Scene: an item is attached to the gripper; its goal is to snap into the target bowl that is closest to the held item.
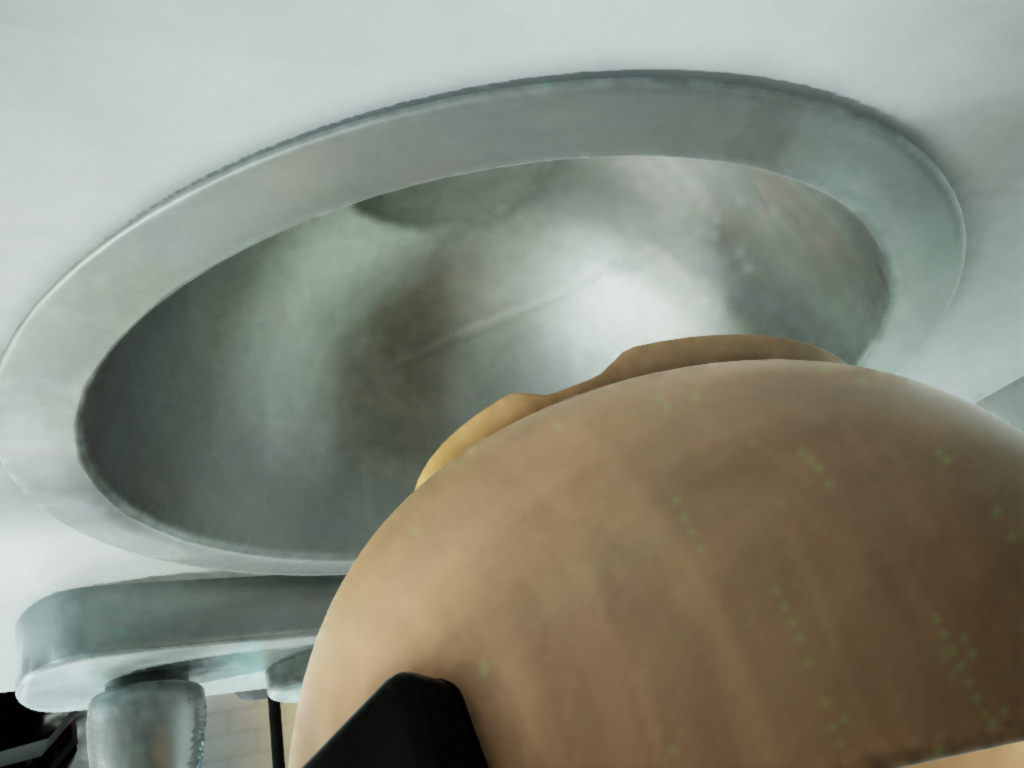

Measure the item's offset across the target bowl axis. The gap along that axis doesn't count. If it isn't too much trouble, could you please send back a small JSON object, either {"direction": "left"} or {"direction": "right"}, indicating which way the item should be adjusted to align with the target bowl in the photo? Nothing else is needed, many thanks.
{"direction": "left"}
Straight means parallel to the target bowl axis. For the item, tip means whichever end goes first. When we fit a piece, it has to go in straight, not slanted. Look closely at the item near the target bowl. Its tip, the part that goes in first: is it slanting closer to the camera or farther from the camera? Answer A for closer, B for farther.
B
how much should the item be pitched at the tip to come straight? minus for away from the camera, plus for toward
+7°
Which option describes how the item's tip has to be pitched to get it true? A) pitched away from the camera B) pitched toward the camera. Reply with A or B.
B
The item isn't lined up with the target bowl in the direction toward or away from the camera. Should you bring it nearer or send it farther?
Farther
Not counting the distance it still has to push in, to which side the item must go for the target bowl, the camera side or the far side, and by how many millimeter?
To the far side, 12.0 mm.
